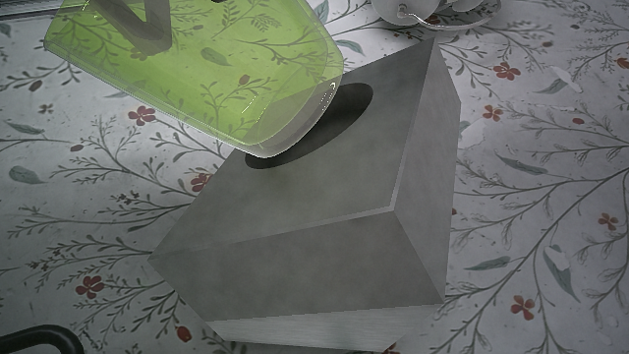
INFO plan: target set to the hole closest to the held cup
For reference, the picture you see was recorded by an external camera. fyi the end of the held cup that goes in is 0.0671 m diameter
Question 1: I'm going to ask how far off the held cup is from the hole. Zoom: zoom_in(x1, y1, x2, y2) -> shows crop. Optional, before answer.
zoom_in(70, 0, 410, 340)
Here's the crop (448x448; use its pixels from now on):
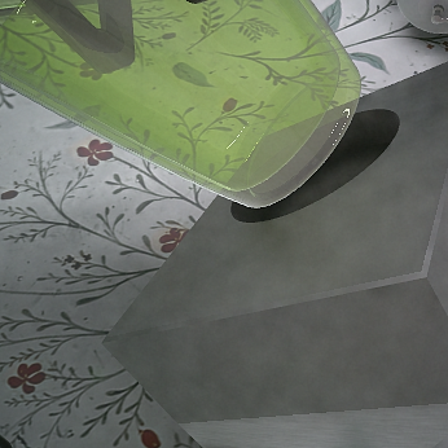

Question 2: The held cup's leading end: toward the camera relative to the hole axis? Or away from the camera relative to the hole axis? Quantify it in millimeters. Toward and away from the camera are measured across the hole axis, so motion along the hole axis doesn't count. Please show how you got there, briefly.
Leading end at (298, 136), hole at (312, 162)
Gap along the axis ≈ 10.7 mm
Pushed straight in, it lands at (313, 161)
Its miss has a component of 0.2 px away from the camera
Scale that way ≈ 0.9 px/mm
Offset = 0.2 / 0.9 = 0.2 mm
Answer: away, 0.2 mm

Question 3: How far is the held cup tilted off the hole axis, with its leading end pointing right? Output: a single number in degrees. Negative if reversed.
18

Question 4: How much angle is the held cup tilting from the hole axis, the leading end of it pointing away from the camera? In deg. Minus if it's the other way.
8

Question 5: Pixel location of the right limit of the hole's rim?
(394, 112)

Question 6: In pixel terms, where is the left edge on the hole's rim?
(230, 211)

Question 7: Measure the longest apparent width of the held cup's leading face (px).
176 px

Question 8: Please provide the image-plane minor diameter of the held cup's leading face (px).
68 px

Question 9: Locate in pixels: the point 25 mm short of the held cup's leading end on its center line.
(244, 91)

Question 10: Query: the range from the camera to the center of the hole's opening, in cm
20.4 cm
